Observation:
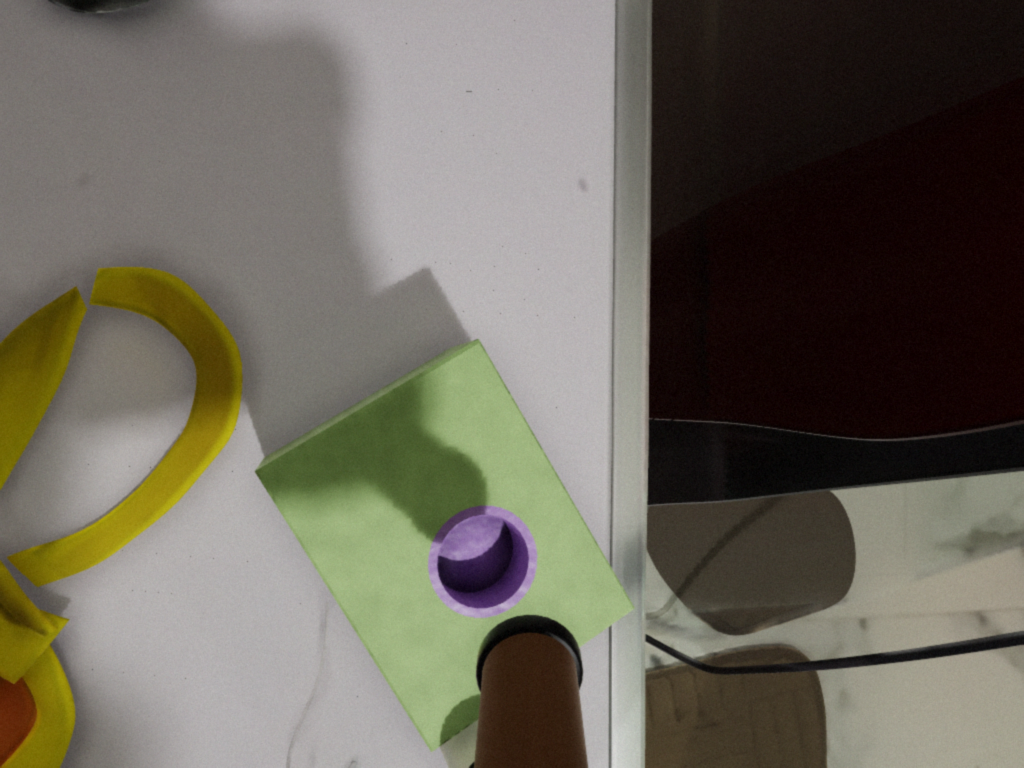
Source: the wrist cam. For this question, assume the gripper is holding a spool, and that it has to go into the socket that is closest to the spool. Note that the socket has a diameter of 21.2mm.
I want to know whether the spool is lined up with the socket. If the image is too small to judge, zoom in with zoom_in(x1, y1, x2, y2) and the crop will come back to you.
zoom_in(340, 338, 770, 768)
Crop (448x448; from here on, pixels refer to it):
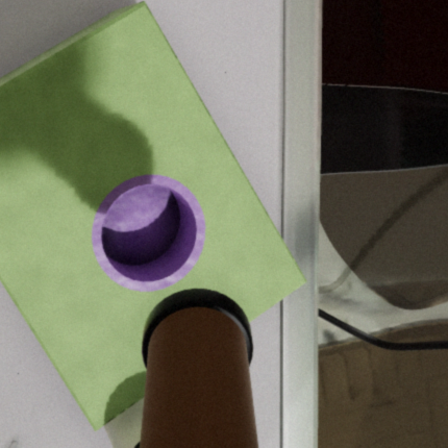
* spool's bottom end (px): x=197, y=336
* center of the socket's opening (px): x=149, y=232
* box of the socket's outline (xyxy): [101, 184, 196, 281]
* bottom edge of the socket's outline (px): x=149, y=281
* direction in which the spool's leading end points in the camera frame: [0.00, -0.23, 0.97]
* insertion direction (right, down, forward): [-0.24, 0.01, 0.97]
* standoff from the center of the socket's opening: 42 mm
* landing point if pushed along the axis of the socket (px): x=147, y=274
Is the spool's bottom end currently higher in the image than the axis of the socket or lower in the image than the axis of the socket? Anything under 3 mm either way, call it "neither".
lower
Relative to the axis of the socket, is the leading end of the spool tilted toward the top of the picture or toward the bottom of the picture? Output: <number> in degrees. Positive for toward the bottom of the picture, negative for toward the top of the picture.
-14
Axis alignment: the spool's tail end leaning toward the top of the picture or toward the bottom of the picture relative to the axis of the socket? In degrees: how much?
down, 14°
